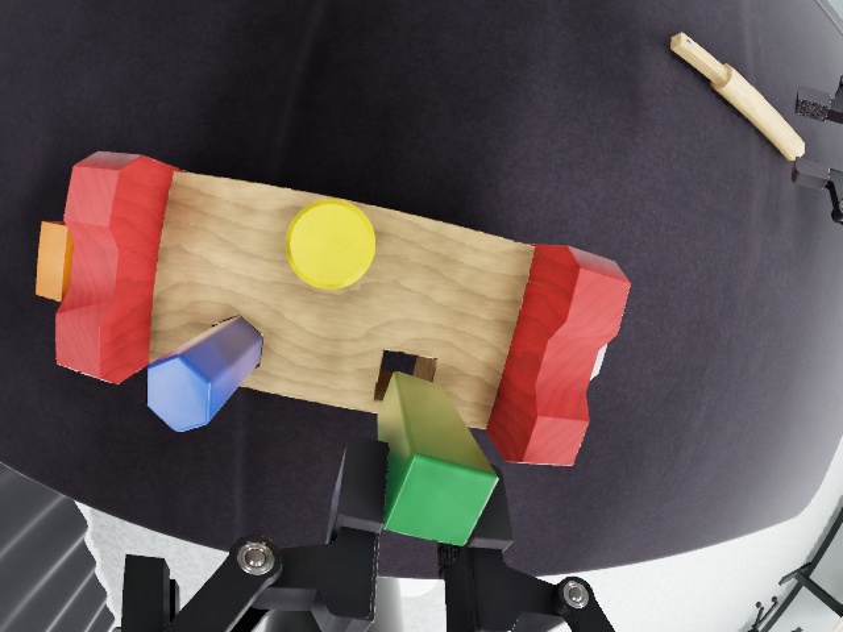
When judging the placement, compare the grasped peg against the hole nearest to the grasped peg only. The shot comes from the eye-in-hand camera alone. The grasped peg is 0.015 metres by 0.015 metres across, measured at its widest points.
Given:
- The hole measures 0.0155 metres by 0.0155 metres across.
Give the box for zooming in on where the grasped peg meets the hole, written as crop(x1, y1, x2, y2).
crop(290, 330, 570, 610)
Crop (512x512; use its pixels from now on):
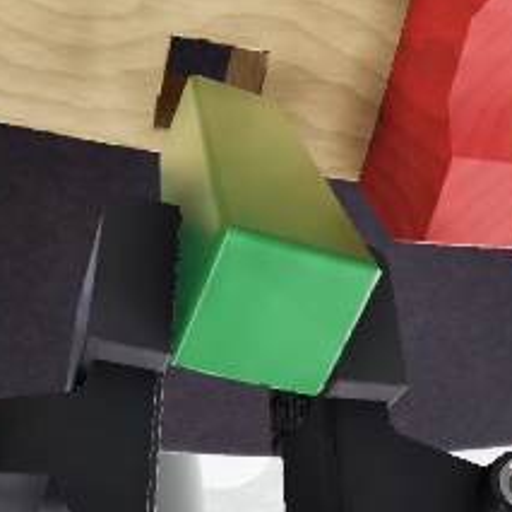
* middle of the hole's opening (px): [210, 90]
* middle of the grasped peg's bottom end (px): [219, 131]
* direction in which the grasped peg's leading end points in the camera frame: [-0.11, -0.10, 0.99]
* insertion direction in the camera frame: [-0.14, -0.18, 0.97]
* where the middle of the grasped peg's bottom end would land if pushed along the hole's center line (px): [216, 118]
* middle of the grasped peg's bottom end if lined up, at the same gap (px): [213, 101]
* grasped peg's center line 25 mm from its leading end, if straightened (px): [243, 209]
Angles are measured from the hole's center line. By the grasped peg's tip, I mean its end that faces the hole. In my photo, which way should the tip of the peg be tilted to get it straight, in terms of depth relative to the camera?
Toward the camera
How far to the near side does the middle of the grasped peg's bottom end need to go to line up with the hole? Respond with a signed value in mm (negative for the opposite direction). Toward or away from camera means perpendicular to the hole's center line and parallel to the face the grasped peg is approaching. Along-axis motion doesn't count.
4.9
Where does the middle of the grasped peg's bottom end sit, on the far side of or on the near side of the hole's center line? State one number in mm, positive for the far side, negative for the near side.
4.9
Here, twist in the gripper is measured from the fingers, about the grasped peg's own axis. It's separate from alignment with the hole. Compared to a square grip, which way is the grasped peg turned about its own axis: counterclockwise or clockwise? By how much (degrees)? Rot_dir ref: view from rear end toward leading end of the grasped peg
4.9° clockwise
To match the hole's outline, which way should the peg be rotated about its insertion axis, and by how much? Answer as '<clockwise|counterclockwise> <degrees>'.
counterclockwise 8.0
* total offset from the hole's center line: 4.9 mm
